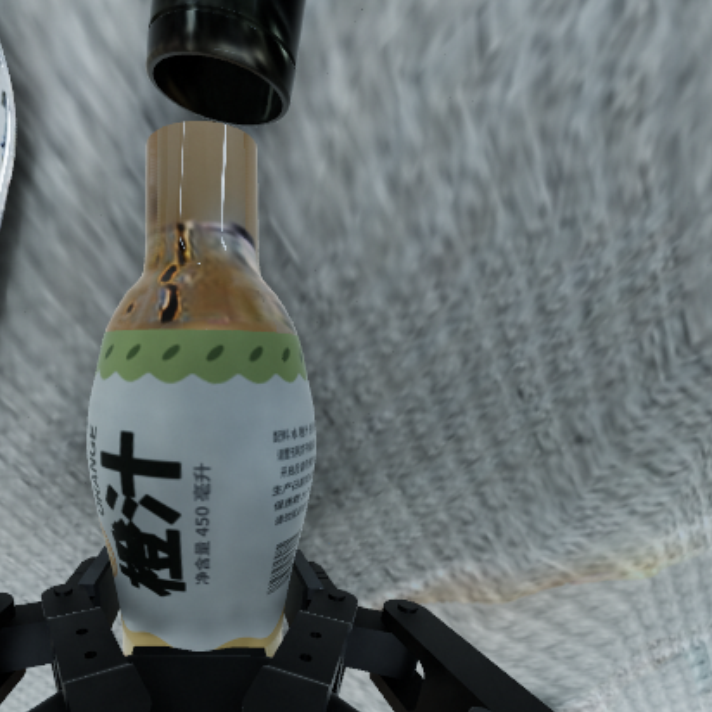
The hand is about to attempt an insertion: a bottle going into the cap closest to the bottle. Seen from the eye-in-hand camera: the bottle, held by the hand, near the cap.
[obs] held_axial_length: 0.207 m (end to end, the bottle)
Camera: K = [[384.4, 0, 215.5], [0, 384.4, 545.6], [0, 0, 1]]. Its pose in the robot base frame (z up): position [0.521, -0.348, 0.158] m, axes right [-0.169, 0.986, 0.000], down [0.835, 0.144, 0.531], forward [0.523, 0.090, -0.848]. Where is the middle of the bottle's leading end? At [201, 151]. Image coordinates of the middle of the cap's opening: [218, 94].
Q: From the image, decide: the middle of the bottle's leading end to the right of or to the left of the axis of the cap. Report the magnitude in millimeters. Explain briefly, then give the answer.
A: Leading end at [201, 151], cap at [218, 94]
Gap along the axis ≈ 8.9 mm
Pushed straight in, it lands at [207, 96]
Its miss has a component of 10.7 px left
Scale that way ≈ 4.63 px/mm
Offset = 10.7 / 4.63 = 2.3 mm
Answer: left, 2.3 mm

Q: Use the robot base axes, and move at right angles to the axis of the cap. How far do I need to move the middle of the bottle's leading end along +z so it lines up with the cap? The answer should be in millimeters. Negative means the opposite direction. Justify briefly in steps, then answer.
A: Move right ≈ 2.3 mm, along [0.00, 1.00, -0.06]
Move to the far side ≈ -2.7 mm, along [0.00, -0.06, -1.00]
z: 2.3 × -0.06 + -2.7 × -1.0 = 2.6 mm
Answer: 2.6

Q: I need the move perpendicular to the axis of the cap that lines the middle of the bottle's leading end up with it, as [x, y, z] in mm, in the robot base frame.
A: [0.0, 2.5, 2.5]

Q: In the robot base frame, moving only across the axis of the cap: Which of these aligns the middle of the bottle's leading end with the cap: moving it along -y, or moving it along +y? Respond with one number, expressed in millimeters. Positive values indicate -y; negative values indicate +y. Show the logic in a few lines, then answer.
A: Move right ≈ 2.3 mm, along [0.00, 1.00, -0.06]
Move to the far side ≈ -2.7 mm, along [0.00, -0.06, -1.00]
y: 2.3 × 1.0 + -2.7 × -0.06 = 2.5 mm
Answer: -2.5

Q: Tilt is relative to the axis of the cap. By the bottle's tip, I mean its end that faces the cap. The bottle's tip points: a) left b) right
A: a

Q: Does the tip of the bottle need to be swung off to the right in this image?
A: Yes.

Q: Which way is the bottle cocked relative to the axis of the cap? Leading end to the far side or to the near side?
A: far side

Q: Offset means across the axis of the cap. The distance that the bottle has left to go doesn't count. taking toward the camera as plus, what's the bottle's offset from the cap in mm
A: -2.7 mm

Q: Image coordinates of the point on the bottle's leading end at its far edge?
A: [200, 174]

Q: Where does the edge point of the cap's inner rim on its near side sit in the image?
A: [223, 59]

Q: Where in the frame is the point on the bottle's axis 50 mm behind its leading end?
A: [202, 381]

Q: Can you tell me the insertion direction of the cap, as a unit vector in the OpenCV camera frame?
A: [0.17, -0.83, -0.53]

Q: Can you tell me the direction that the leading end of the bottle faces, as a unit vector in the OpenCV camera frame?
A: [0.01, -0.90, -0.44]

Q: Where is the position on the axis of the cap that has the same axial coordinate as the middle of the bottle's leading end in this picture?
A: [212, 149]

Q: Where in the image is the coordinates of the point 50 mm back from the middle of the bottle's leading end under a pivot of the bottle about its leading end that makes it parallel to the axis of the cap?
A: [177, 377]
